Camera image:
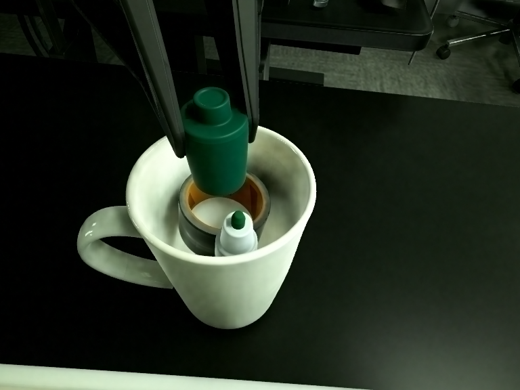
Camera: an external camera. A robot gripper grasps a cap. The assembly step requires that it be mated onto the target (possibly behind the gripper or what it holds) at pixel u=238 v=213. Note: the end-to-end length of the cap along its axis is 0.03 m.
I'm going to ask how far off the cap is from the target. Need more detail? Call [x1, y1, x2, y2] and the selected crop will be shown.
[200, 90, 390, 280]
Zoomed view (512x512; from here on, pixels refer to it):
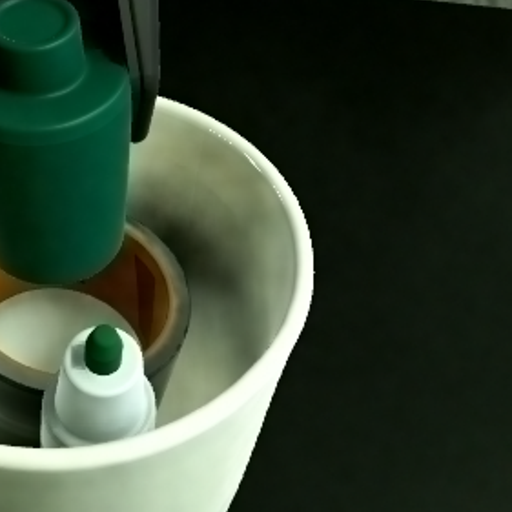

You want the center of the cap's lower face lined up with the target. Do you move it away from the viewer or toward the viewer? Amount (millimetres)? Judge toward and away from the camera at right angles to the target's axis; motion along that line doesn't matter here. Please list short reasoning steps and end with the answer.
Bottom at (53, 232), target at (104, 332)
Gap along the axis ≈ 17.8 mm
Pushed straight on, it lands at (59, 321)
Its miss has a component of 13.3 px away from the viewer
Scale that way ≈ 6.08 px/mm
Offset = 13.3 / 6.08 = 2.2 mm
So: 2.2 mm toward

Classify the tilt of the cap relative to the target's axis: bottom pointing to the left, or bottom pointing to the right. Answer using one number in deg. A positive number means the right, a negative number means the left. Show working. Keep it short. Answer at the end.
Bottom at (53, 232)
20 mm back along its center line: (42, 101)
If it were straight, that would be at (45, 103)
The difference has a component of 2.8 px to the left
At about 9.73 px/mm, that's 2.8 / 9.73 = 0.3 mm
Its top leans asin(0.3 / 20) = 1° that way, so its bottom points to the right
So: +1

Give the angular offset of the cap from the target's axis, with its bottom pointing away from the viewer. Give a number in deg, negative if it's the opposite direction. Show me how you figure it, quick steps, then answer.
If it were straight, the cap would be seen about 42° from end-on
It's seen about 43° from end-on
Its top leans 43 - 42 = 1° away from the viewer, so its bottom points toward the viewer
So: -1
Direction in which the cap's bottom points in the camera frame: [-0.03, 0.64, 0.77]
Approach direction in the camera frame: [-0.04, 0.63, 0.78]
